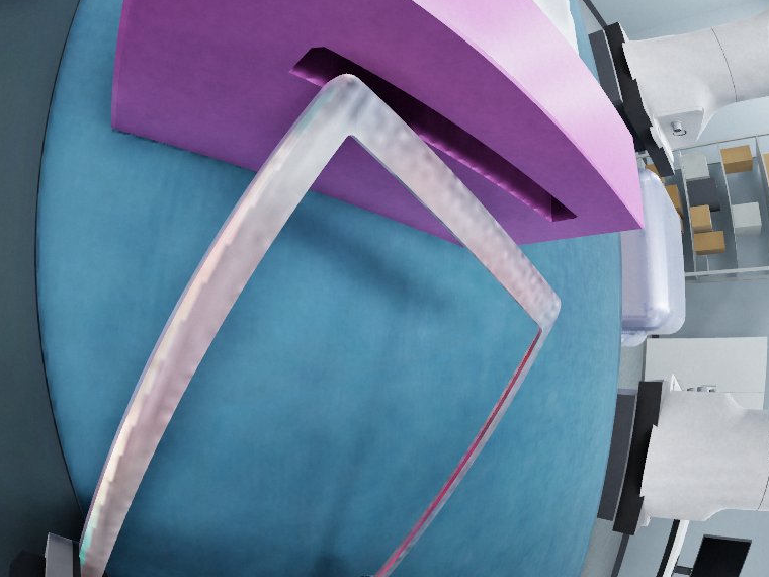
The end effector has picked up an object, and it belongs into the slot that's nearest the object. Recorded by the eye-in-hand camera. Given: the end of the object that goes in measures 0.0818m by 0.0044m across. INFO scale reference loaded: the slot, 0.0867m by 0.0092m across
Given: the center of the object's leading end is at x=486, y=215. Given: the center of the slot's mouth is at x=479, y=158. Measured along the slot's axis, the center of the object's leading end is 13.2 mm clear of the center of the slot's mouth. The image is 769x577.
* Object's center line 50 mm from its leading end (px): x=361, y=430
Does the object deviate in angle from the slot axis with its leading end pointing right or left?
Right
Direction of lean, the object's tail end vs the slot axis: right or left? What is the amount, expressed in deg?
Left, 24.4°
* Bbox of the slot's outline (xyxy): [288, 42, 578, 222]
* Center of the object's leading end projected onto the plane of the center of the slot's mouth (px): x=487, y=158
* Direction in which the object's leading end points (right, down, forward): [0.51, -0.86, 0.10]
